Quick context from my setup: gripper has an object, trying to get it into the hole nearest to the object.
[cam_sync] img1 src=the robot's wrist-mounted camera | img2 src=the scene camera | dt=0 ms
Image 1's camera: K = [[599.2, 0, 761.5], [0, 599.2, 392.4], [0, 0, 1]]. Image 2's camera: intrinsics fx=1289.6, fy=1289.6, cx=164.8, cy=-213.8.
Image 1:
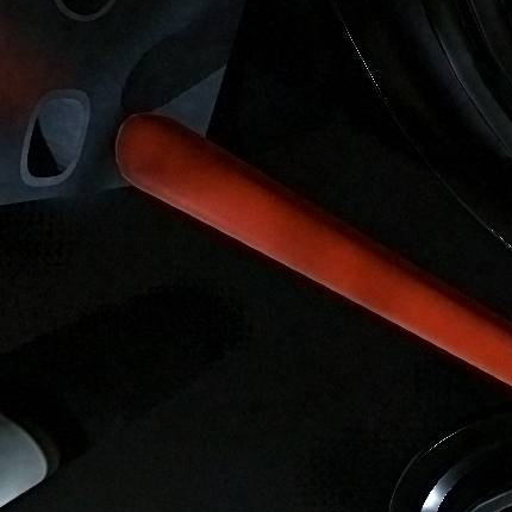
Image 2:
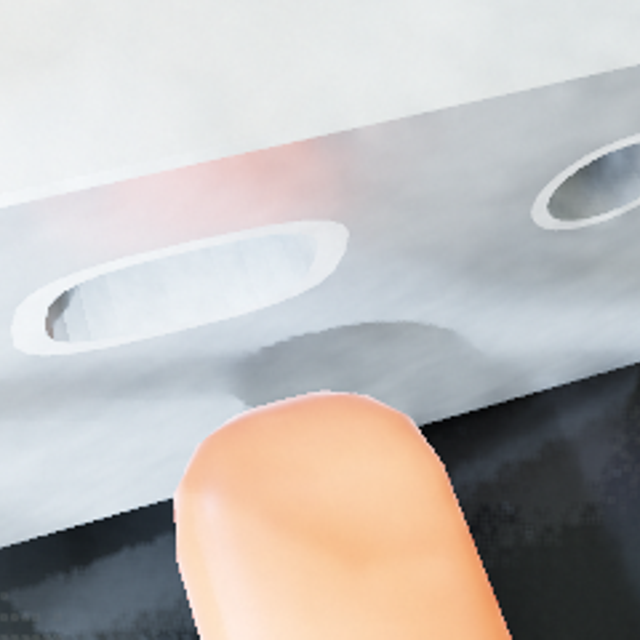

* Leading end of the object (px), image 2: (278, 413)
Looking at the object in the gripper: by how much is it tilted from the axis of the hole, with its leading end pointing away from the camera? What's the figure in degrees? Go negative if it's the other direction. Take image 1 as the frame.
1
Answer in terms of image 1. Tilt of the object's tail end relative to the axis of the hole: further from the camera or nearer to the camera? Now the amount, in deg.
1° nearer
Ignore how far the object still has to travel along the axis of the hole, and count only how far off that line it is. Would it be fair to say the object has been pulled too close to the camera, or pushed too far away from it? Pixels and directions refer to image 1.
pushed
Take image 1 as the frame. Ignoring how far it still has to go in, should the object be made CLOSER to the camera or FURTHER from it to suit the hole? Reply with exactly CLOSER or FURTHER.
CLOSER
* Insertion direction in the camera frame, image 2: [-0.28, -0.67, 0.69]
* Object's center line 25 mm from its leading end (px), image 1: (251, 207)
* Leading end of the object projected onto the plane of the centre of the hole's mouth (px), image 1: (89, 116)
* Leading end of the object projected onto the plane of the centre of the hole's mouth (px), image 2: (244, 313)
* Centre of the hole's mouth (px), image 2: (184, 288)
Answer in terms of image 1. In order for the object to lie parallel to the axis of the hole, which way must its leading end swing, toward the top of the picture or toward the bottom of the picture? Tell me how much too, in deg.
1° down
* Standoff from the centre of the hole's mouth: 6.7 mm
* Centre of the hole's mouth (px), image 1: (56, 138)
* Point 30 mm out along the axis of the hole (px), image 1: (218, 225)
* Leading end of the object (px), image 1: (126, 136)
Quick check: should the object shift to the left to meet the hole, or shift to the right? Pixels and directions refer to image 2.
It should shift to the left.
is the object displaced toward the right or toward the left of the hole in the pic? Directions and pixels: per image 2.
toward the right
